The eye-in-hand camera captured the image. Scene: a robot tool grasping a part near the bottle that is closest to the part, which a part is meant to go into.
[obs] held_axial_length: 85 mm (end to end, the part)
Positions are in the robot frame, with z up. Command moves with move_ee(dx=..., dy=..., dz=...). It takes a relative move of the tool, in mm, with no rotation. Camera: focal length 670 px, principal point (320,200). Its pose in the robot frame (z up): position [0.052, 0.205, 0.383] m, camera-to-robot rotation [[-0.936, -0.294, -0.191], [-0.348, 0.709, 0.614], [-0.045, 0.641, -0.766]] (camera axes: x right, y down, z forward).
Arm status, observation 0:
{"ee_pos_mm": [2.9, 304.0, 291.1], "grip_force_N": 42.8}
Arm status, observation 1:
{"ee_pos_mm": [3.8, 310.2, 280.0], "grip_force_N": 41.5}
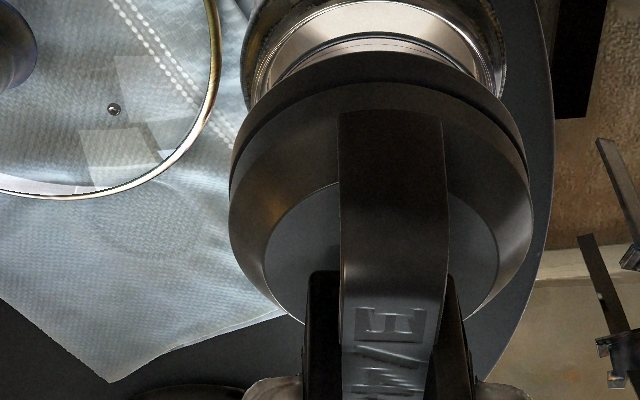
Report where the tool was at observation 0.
[2.9, 304.0, 291.1]
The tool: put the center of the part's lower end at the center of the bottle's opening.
move_ee(dx=1.5, dy=-2.8, dz=-6.2)
